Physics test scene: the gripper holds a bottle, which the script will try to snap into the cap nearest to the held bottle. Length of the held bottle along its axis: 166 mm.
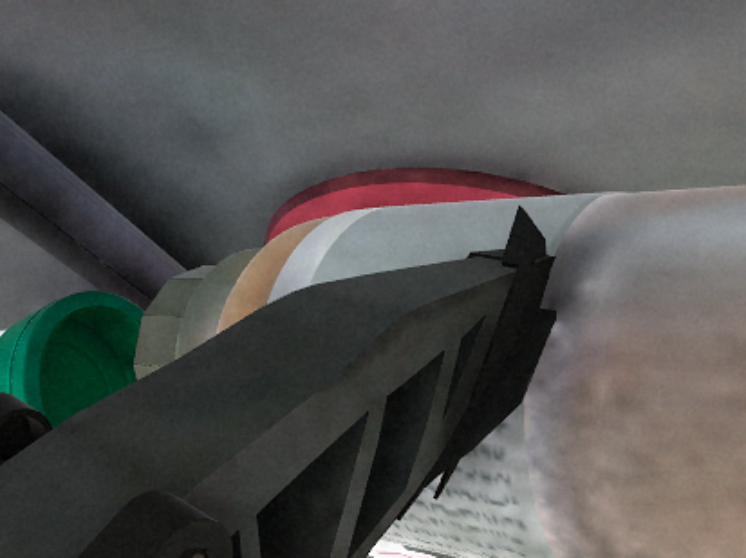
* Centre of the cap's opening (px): (110, 386)
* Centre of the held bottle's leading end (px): (205, 356)
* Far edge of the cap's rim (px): (169, 368)
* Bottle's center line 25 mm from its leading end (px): (300, 363)
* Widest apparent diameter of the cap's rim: 166 px
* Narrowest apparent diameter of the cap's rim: 131 px
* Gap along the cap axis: 0.0230 m
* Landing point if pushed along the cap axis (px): (131, 378)
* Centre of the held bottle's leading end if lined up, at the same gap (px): (185, 363)
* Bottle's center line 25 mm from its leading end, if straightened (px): (301, 327)

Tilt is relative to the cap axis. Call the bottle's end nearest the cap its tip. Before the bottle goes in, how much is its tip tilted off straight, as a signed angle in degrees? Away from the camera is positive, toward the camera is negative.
+5°

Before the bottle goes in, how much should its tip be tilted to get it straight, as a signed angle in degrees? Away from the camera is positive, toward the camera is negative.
-5°

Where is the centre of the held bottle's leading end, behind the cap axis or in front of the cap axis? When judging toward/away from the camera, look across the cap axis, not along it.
Behind

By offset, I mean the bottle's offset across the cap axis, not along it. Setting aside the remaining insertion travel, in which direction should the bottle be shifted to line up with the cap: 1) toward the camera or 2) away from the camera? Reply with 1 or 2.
1

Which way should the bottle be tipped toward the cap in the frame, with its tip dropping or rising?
dropping

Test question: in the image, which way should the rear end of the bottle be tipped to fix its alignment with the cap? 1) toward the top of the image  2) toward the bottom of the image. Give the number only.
1
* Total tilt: 15 degrees
